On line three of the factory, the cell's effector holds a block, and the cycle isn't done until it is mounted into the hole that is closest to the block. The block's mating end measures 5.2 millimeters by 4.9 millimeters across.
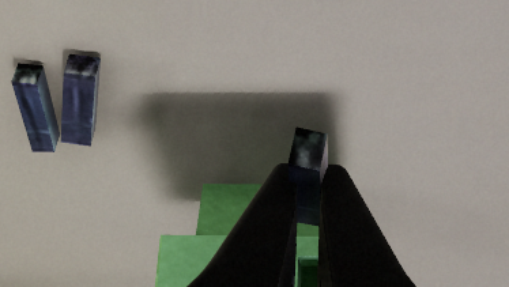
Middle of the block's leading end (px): (309, 207)
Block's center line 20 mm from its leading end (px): (299, 156)
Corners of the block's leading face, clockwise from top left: (297, 189), (328, 194), (321, 227), (289, 221)
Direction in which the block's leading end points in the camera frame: [0.06, 0.55, 0.83]
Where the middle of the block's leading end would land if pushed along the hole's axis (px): (317, 249)
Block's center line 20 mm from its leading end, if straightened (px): (301, 171)
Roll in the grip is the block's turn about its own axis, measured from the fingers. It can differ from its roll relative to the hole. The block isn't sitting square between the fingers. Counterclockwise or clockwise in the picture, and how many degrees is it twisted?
Clockwise, 10°
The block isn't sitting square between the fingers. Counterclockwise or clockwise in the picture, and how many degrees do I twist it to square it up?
Counterclockwise, 10°
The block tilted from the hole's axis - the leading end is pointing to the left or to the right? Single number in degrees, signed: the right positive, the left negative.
1
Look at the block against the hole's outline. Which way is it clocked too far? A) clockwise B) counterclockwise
A
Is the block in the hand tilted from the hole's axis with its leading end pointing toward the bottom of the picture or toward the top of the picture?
Down
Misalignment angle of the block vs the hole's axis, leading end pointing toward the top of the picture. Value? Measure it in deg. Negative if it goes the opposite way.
-5
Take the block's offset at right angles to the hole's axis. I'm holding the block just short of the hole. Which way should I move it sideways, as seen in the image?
Left.
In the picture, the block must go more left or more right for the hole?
More left
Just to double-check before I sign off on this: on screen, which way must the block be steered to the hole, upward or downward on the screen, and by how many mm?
Downward, 4 mm
